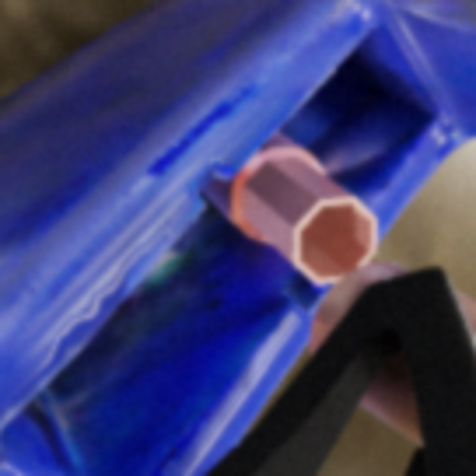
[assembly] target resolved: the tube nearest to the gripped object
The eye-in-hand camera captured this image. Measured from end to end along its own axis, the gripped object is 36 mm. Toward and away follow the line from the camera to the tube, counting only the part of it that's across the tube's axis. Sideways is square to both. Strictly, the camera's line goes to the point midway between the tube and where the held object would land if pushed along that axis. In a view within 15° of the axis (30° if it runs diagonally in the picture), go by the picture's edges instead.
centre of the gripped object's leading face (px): (366, 326)
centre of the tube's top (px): (336, 241)
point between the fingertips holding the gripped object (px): (449, 328)
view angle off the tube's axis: 32°
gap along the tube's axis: 26.1 mm
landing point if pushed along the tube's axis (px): (312, 275)

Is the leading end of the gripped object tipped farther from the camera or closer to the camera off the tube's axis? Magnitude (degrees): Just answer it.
3° closer

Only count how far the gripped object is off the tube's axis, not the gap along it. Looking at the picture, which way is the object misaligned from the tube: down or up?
Down

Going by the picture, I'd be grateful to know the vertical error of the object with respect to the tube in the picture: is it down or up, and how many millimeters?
Down, 8.9 mm

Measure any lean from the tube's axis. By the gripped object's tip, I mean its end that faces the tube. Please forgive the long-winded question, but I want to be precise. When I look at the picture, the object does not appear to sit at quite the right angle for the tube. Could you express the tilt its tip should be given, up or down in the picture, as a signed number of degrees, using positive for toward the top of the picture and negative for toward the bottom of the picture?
+9°

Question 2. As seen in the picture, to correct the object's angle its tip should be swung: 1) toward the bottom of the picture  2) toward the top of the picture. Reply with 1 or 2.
2
